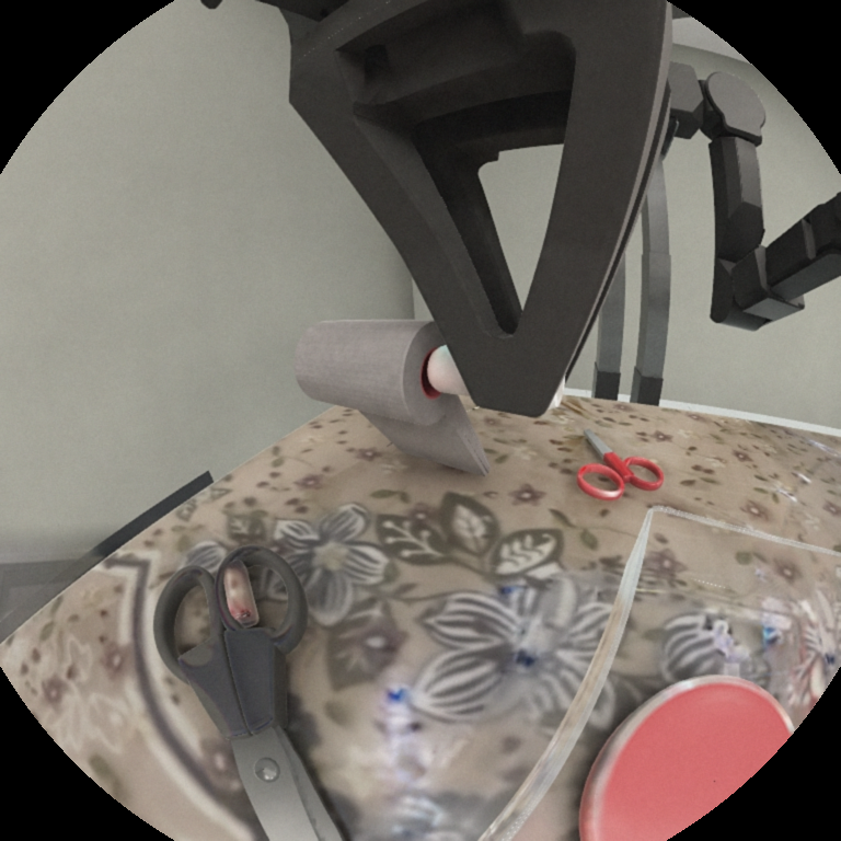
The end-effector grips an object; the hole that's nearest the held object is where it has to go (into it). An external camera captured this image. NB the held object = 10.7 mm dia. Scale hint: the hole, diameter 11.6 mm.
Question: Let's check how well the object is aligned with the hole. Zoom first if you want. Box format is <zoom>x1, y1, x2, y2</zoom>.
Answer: <zoom>340, 310, 450, 420</zoom>
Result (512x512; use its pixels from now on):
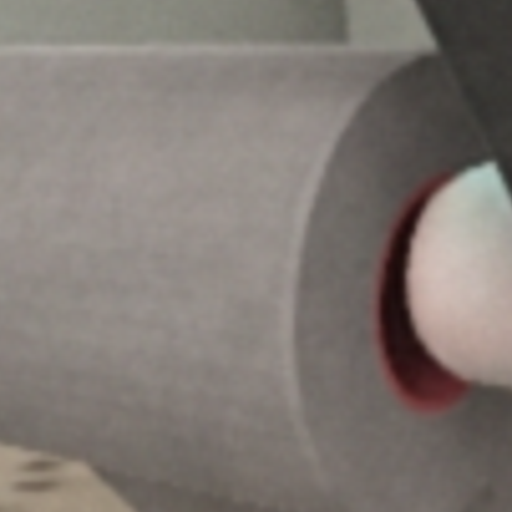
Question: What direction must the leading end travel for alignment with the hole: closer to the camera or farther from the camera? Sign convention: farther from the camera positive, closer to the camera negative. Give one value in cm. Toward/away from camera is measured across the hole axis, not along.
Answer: 0.27
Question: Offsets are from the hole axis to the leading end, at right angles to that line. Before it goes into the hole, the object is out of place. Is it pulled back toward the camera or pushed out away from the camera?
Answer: Pulled back
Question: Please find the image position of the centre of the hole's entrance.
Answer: (444, 293)
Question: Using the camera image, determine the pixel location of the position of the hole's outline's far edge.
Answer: (499, 300)
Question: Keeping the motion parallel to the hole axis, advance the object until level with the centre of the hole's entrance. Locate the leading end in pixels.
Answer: (419, 265)
